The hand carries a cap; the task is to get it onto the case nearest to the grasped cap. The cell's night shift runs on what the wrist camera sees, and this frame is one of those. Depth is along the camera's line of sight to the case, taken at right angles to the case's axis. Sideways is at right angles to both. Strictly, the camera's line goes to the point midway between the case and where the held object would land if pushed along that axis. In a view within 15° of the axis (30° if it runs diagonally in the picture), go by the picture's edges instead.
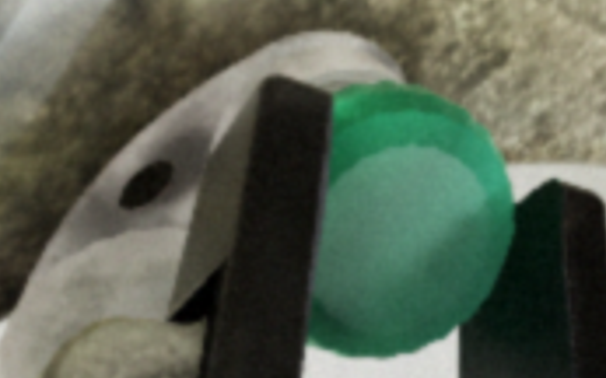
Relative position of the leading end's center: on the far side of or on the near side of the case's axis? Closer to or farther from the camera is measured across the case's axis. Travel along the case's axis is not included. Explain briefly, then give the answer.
Leading end at [373, 210], case at [336, 169]
Gap along the axis ≈ 6.8 mm
Pushed straight on, it lands at [349, 183]
Its miss has a component of 19.2 px to the far side
Scale that way ≈ 6.34 px/mm
Offset = 19.2 / 6.34 = 3.0 mm
So: Far side
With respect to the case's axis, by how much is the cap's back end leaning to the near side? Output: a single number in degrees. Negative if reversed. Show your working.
If it were straight, the cap would be seen about 41° from end-on
It's seen about 27° from end-on
Its back end leans 41 - 27 = 14° to the near side, so its leading end points to the far side
So: 14
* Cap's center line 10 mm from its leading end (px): [401, 240]
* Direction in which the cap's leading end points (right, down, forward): [-0.40, -0.16, 0.90]
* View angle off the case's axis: 38°
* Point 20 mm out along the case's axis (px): [412, 255]
